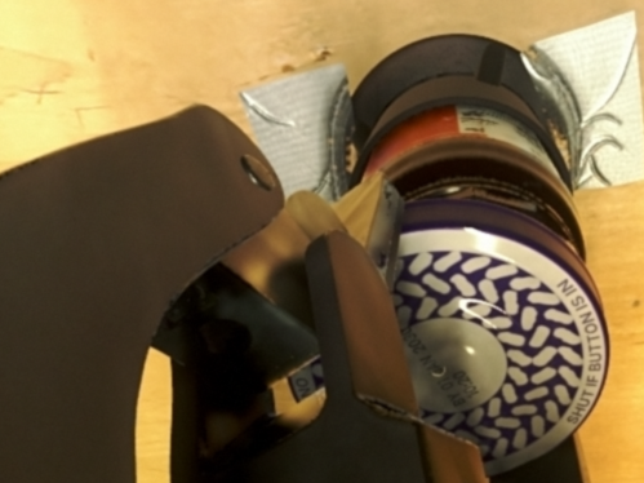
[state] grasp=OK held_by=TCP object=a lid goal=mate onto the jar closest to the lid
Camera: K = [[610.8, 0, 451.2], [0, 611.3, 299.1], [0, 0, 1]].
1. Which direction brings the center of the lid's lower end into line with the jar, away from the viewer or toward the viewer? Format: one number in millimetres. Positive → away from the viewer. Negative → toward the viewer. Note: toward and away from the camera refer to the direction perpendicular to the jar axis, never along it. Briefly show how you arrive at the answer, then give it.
Leading end at (446, 343), jar at (469, 308)
Gap along the axis ≈ 26.1 mm
Pushed straight on, it lands at (445, 286)
Its miss has a component of 23.2 px toward the viewer
Scale that way ≈ 3.52 px/mm
Offset = 23.2 / 3.52 = 6.6 mm
Answer: 6.6
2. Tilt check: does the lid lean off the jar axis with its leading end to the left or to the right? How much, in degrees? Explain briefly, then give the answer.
Leading end at (446, 343)
10 mm back along its center line: (446, 373)
If it were straight, that would be at (447, 370)
The difference has a component of 1.1 px to the left
At about 5.09 px/mm, that's 1.1 / 5.09 = 0.2 mm
Its back end leans asin(0.2 / 10) = 1° that way, so its leading end points to the right
Answer: 1 deg right
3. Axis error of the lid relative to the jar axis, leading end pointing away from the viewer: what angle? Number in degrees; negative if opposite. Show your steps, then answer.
Leading end at (446, 343)
10 mm back along its center line: (446, 373)
If it were straight, that would be at (447, 370)
The difference has a component of 2.7 px away from the viewer
At about 4.19 px/mm, that's 2.7 / 4.19 = 0.6 mm
Its back end leans asin(0.6 / 10) = 3° that way, so its leading end points toward the viewer
Answer: -3
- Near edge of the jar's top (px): (463, 195)
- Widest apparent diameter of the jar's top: 234 px
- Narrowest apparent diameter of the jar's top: 203 px
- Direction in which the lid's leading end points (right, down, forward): [0.00, -0.53, 0.85]
